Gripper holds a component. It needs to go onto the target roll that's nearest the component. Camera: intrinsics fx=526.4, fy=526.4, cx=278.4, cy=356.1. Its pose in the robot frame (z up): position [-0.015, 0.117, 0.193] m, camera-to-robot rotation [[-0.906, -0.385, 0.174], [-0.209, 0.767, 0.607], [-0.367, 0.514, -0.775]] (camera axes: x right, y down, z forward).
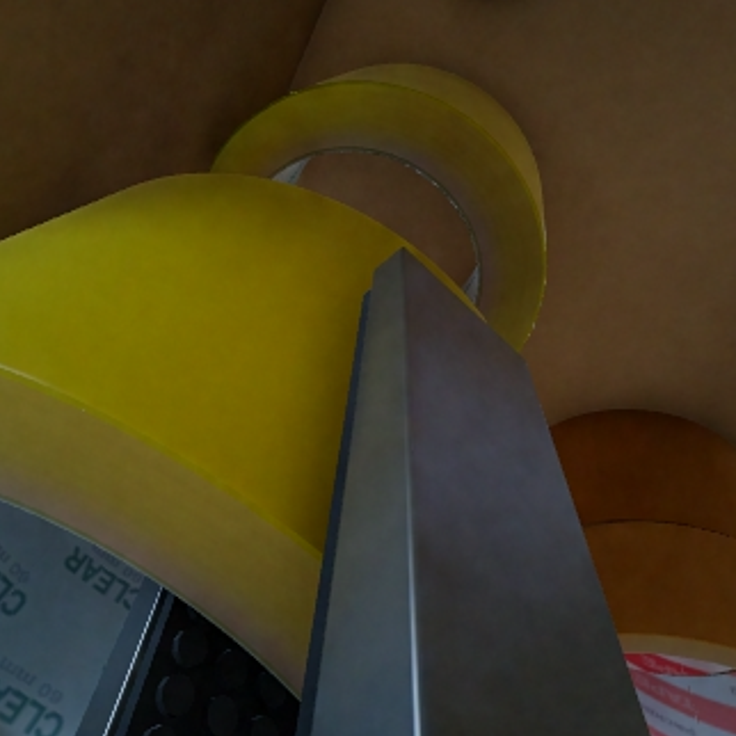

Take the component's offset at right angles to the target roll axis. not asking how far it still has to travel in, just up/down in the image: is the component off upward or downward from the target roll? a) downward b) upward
a

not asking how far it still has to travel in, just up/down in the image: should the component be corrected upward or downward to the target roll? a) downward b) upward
b

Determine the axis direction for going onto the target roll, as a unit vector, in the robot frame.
[0.00, 0.00, -1.00]

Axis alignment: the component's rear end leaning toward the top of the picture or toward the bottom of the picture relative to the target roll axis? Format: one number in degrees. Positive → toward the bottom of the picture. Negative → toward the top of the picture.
-1

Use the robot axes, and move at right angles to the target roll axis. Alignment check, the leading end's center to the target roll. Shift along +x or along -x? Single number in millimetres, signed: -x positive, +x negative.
0.3

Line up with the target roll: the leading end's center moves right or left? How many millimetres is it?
right, 1.5 mm

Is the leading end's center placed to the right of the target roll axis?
no

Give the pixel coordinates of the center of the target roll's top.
(348, 279)

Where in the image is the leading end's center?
(248, 438)

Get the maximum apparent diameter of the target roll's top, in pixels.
363 px

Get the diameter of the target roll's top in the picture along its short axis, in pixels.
330 px

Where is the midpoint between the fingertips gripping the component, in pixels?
(358, 395)

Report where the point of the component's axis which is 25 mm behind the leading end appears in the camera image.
(196, 519)

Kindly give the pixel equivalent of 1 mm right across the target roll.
2.9

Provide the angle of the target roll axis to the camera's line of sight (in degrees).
28°

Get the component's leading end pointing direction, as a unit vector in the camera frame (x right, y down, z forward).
[0.35, -0.50, 0.79]

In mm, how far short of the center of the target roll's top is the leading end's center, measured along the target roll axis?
80.5 mm

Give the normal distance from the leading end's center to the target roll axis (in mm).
5.4 mm
